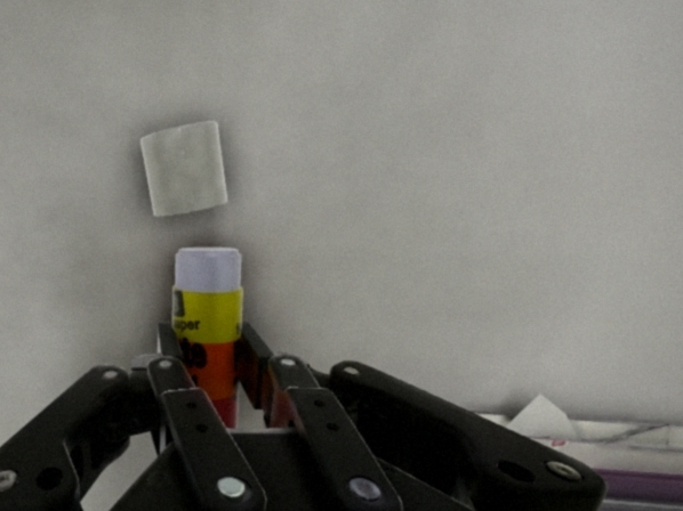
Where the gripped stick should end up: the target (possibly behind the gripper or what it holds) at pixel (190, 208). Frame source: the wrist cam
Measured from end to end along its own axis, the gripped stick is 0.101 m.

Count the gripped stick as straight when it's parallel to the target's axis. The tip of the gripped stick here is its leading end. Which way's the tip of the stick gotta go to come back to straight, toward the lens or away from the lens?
Toward
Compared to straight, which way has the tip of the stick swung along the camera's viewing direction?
Away from the camera
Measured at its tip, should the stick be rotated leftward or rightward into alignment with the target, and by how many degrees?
Leftward, 10°
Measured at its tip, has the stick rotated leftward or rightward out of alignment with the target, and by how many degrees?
Rightward, 10°
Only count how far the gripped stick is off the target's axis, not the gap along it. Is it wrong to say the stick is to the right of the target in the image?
No
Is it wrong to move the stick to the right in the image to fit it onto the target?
Yes
